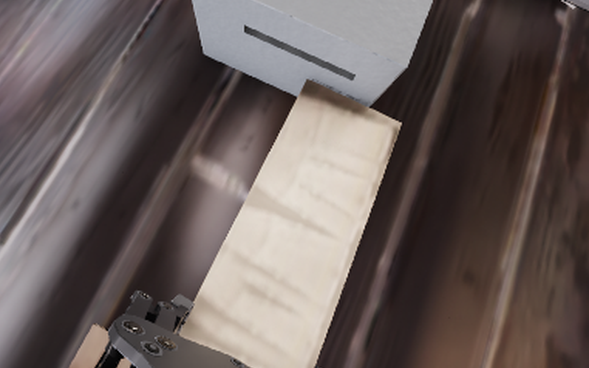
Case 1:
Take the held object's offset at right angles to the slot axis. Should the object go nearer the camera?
Yes

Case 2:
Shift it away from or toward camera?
Toward

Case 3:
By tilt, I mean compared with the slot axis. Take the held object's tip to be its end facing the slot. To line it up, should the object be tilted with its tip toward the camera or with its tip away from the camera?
Tilt it 6° with its tip toward the camera.

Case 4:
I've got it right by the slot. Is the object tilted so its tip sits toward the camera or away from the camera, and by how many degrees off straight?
Tip away from the camera, 6°

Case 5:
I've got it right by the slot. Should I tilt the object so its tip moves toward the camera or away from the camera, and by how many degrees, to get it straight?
Tip toward the camera, 6°

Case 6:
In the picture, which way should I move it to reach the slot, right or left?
left

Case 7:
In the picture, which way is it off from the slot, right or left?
right

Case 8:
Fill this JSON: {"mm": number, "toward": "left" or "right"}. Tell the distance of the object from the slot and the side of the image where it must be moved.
{"mm": 41, "toward": "left"}
